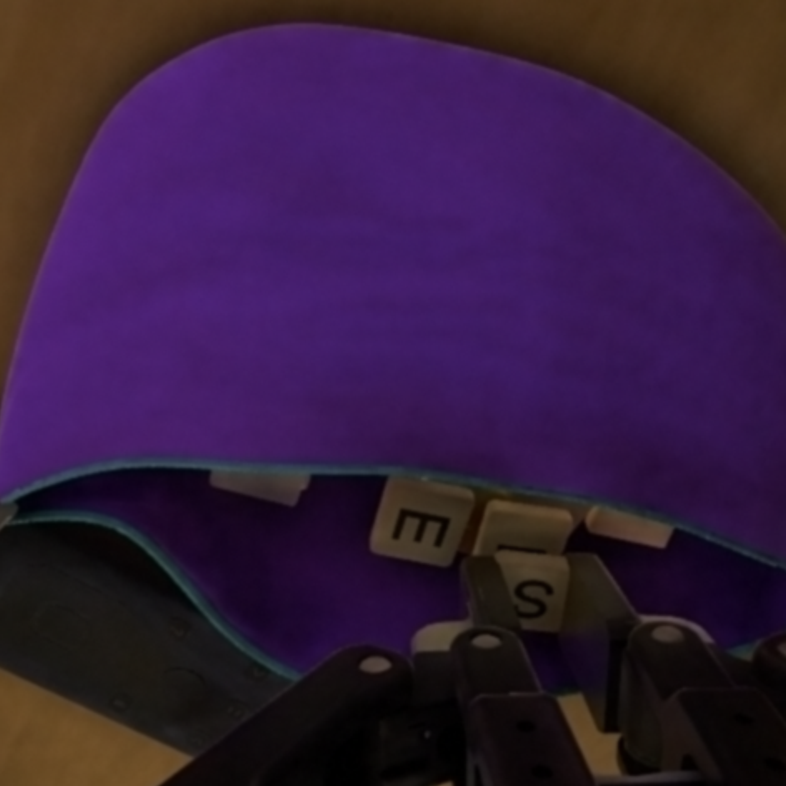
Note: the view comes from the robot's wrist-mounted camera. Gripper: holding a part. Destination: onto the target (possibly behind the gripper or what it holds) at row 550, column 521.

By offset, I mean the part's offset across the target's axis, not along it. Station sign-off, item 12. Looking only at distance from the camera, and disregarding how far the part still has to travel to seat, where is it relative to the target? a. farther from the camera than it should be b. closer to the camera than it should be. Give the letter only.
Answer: a
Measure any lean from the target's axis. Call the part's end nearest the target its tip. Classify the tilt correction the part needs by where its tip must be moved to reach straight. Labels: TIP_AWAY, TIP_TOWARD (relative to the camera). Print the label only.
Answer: TIP_AWAY
